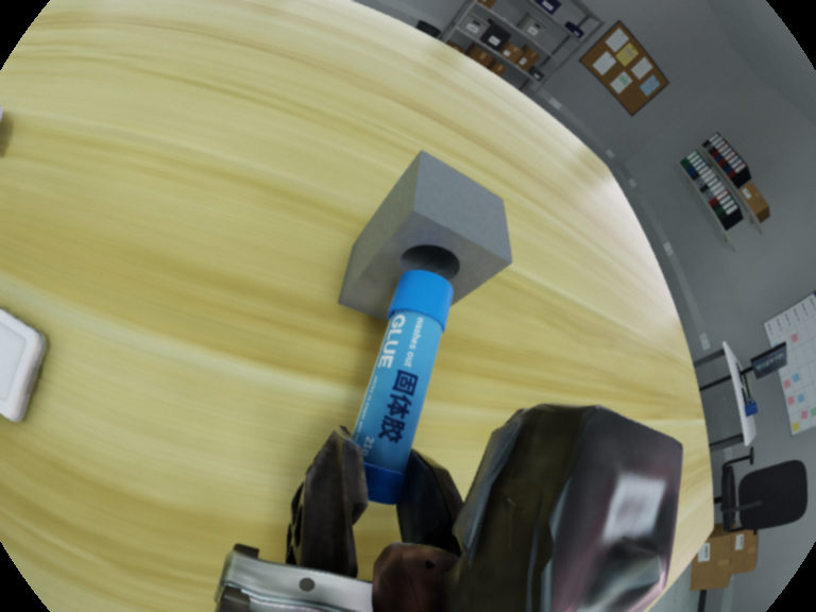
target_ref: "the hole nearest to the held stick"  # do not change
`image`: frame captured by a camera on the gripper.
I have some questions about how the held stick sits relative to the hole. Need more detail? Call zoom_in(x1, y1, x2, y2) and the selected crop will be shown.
zoom_in(210, 80, 580, 450)
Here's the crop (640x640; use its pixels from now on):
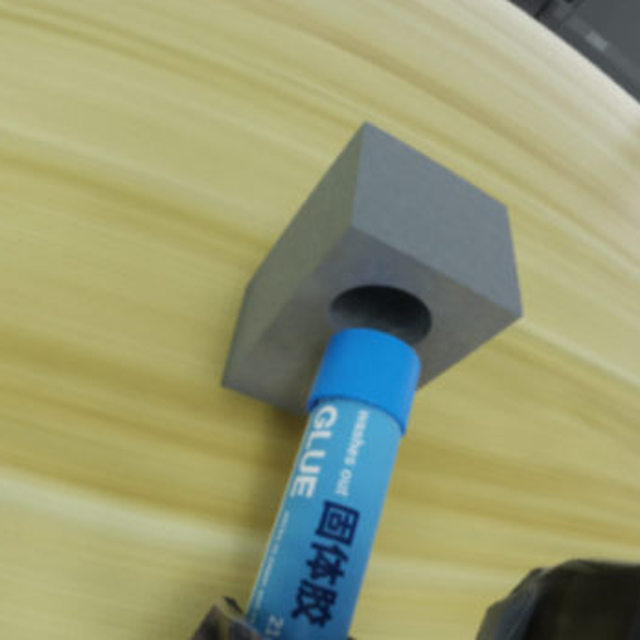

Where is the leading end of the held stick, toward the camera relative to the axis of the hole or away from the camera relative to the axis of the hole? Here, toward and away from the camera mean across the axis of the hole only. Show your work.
Leading end at x=374, y=355, hole at x=379, y=320
Gap along the axis ≈ 5.7 mm
Pushed straight in, it lands at x=375, y=339
Its miss has a component of 19.2 px away from the camera
Scale that way ≈ 2.25 px/mm
Offset = 19.2 / 2.25 = 8.5 mm
Answer: Away

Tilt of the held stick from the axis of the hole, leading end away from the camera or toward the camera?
Toward

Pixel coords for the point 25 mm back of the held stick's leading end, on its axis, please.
x=350, y=435

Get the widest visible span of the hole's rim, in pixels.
105

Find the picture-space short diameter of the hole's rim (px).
66

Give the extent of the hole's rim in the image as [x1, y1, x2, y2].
[327, 285, 431, 351]

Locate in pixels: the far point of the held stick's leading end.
x=373, y=379

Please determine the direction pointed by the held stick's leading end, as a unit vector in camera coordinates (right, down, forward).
[0.27, -0.85, 0.45]
